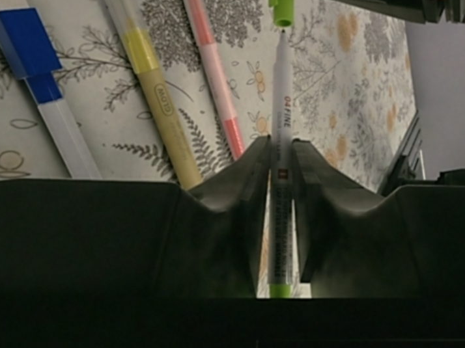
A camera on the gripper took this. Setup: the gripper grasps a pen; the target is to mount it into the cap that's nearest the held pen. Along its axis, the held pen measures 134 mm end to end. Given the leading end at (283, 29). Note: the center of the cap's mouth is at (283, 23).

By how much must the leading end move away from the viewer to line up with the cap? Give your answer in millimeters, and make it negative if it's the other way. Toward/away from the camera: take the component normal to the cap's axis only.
1.8
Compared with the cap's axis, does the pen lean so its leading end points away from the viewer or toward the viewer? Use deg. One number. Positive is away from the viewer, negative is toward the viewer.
16
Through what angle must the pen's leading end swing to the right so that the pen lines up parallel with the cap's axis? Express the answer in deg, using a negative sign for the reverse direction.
0
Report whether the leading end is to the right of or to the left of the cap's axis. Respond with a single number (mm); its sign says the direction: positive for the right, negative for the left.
0.0
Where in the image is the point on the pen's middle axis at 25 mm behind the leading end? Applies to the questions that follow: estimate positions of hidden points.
(282, 68)
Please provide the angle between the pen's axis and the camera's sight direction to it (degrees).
51 deg
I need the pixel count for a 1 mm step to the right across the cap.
1.8
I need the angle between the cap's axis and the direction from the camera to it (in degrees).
66 deg
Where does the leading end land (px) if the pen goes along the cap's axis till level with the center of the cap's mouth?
(283, 21)
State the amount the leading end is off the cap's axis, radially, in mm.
1.8 mm
